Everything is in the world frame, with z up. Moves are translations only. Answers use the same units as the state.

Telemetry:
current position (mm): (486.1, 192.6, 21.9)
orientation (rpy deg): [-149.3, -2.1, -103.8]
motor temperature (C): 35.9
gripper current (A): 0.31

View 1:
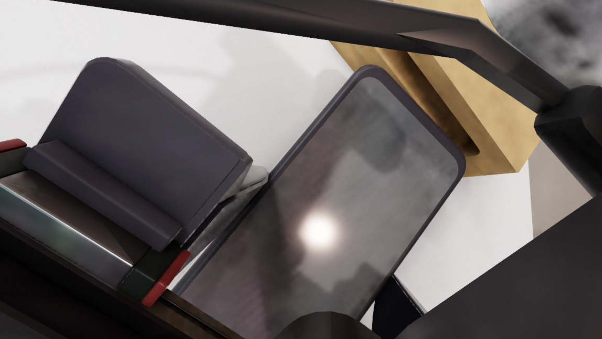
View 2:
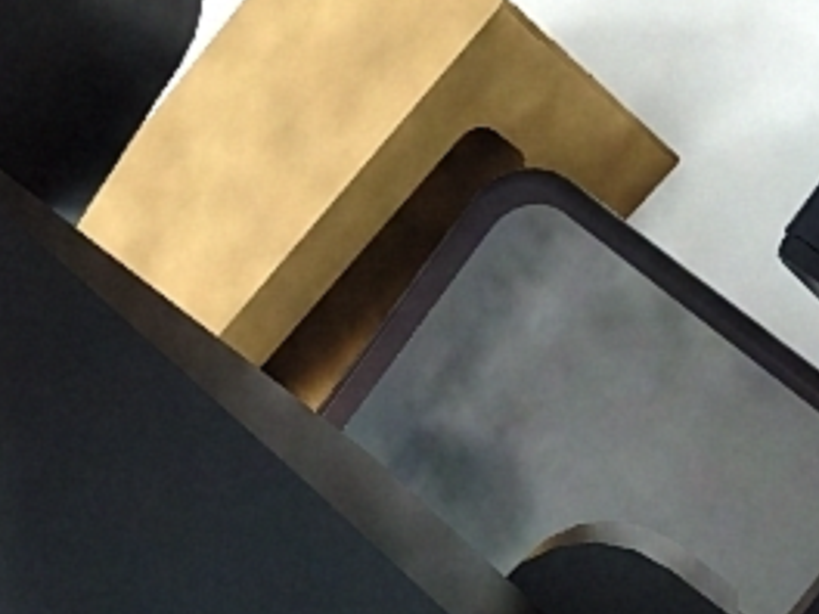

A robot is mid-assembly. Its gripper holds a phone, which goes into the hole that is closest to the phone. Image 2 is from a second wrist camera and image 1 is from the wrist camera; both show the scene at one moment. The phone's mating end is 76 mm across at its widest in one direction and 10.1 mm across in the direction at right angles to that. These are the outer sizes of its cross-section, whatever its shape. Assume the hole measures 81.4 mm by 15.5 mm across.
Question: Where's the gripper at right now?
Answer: (486.1, 192.6, 21.9)
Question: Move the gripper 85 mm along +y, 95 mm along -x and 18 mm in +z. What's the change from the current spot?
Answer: (-95.0, 85.0, 18.0)
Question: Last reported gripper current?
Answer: 0.31 A
